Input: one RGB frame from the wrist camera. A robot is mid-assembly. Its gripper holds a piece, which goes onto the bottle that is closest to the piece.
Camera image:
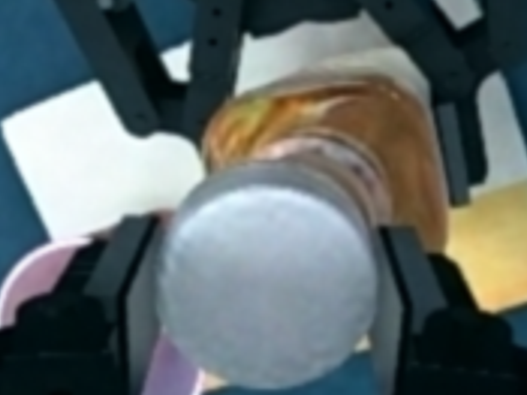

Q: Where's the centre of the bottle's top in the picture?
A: (298, 234)

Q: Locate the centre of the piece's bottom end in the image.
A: (267, 257)

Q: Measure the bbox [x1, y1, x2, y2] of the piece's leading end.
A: [165, 158, 369, 347]

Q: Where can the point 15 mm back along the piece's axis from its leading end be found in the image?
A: (266, 290)

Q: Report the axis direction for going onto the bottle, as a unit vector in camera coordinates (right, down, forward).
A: [0.21, -0.18, 0.96]

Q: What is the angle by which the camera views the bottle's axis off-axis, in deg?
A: 18 degrees

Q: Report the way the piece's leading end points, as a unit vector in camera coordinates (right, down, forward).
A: [0.02, -0.28, 0.96]

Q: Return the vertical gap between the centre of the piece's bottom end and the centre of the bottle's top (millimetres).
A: 23.0 mm

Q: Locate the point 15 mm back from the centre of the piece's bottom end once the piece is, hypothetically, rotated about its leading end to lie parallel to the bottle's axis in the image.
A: (249, 281)

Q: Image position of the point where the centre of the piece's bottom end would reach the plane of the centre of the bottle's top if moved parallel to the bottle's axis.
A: (290, 226)

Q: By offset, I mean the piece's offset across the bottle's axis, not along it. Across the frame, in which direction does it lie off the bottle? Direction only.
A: left

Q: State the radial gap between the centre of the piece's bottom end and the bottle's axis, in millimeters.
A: 2.5 mm
